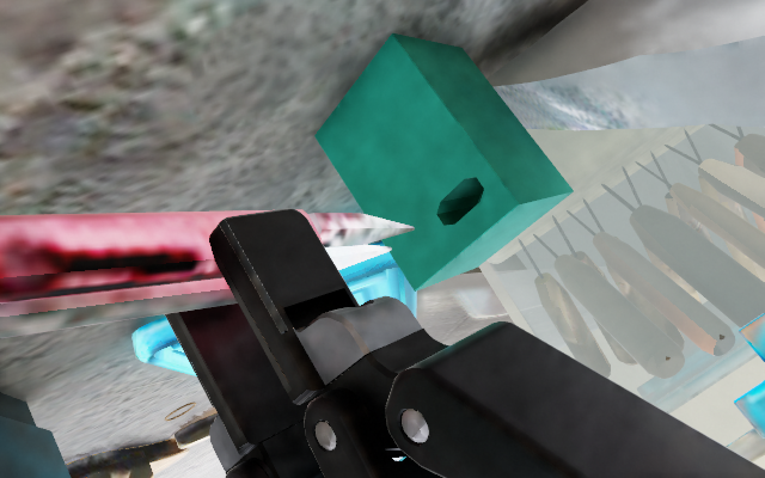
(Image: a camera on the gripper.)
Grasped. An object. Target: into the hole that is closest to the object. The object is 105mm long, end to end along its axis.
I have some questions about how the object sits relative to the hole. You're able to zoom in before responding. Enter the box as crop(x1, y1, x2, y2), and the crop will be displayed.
crop(290, 80, 640, 430)
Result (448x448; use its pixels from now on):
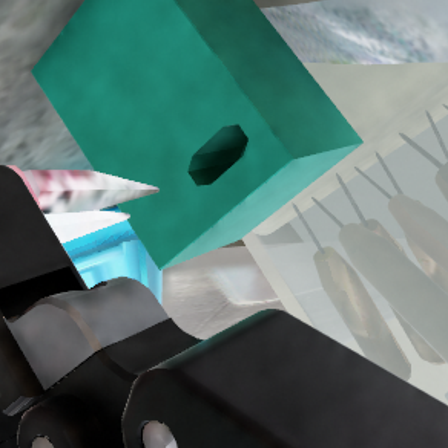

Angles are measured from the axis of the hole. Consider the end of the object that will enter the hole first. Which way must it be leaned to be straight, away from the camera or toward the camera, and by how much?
Away from the camera, 2°

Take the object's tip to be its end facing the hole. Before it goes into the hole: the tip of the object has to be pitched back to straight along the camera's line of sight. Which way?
Away from the lens

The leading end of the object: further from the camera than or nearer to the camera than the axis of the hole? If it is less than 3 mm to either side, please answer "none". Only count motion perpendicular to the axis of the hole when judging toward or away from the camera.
Nearer

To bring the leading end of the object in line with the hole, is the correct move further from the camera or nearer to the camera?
Further

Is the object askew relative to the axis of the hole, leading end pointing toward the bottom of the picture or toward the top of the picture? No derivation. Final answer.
Down
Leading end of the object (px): (143, 203)
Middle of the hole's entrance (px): (216, 155)
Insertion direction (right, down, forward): [0.62, -0.15, 0.77]
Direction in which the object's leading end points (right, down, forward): [0.67, -0.05, 0.74]
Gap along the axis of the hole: 45 mm
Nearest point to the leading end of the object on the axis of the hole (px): (117, 175)
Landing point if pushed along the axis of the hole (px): (239, 178)
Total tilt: 7 degrees
